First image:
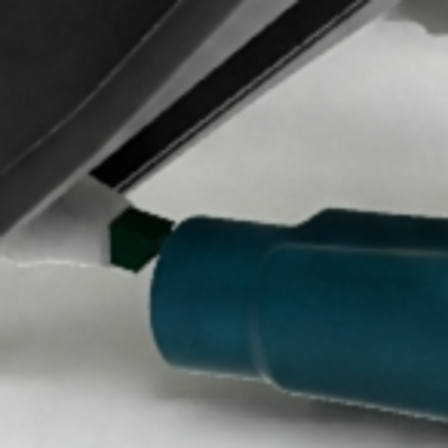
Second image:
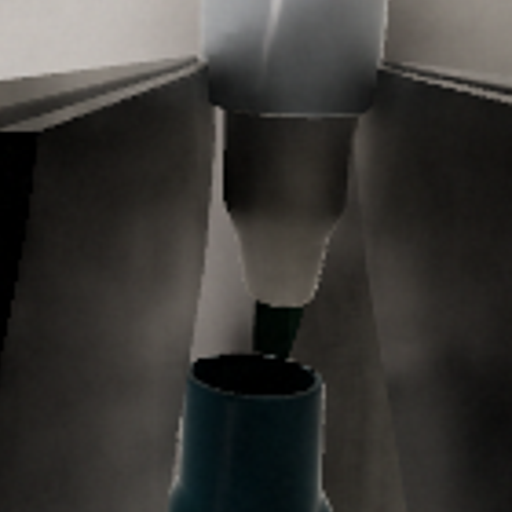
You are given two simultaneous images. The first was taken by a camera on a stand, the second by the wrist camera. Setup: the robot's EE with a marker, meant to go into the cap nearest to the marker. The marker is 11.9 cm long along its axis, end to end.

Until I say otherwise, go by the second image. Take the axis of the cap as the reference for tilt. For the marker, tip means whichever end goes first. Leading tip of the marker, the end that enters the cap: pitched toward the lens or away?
Away
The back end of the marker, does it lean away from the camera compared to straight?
No
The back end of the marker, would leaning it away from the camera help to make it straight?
Yes
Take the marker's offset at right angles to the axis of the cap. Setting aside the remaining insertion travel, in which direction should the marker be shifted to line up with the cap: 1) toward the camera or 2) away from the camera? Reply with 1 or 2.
2
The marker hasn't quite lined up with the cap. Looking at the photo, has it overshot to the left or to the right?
It has overshot to the right.
